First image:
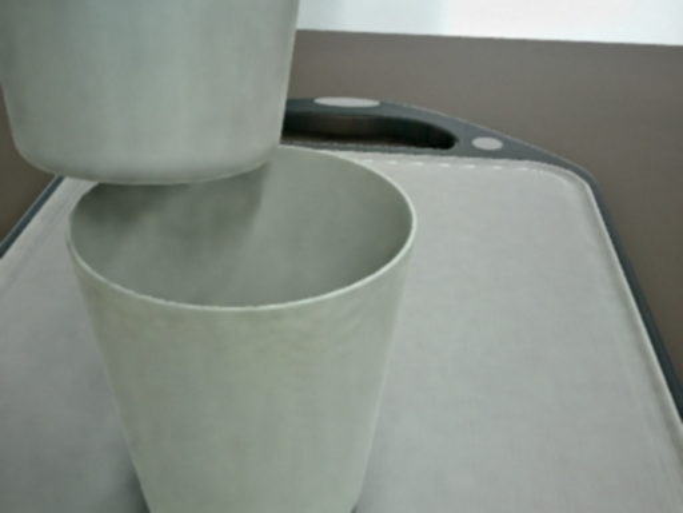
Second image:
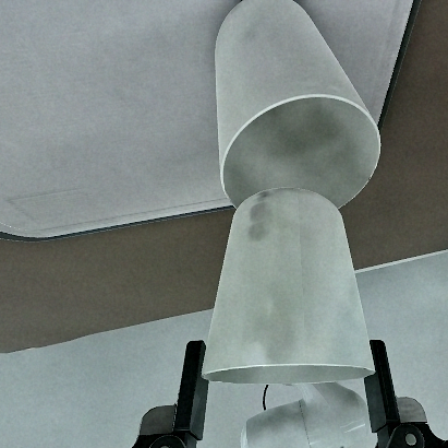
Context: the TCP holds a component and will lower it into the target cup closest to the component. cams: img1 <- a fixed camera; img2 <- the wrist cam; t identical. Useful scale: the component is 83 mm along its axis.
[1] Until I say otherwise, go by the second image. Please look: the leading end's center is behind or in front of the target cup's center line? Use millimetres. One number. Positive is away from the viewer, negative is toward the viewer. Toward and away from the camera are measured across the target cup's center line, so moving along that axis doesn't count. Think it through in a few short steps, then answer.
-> The second image: leading end at [288, 220], target cup at [302, 174]
The first image: leading end at [151, 159], target cup at [244, 214]
Let g be the gap along the axis, d the offset away from the second image's camera, and s the offset to the right in the second image
s ≈ -13.2 mm
In the second image it looks 18.7 mm out along the axis: 0.76 g + 0.65 d + 0.04 s = 18.7
In the first image it looks -20.2 mm across the axis (right is positive): -1.0 d - 0.01 s = -20.2
Solving: g = 7.9 mm, d = 20.3 mm
=> 20.3
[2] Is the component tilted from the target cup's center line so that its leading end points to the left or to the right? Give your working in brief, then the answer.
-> Leading end at [288, 220]
50 mm back along its center line: [289, 308]
If it were straight, that would be at [311, 306]
The difference has a component of 22.0 px to the left
At about 2.04 px/mm, that's 22.0 / 2.04 = 10.8 mm
Its tail end leans asin(10.8 / 50) = 12° that way, so its leading end points to the right
=> Right
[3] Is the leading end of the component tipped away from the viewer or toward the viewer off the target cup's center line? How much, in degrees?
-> Away, 3°
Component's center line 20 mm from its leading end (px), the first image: [148, 69]
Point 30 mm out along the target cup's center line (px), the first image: [237, 84]
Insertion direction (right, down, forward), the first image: [-0.01, 0.86, 0.52]
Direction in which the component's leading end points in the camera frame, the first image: [-0.04, 0.95, 0.31]
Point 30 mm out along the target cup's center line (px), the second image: [318, 228]
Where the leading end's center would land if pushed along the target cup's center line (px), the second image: [285, 208]
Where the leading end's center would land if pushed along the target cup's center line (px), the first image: [155, 191]
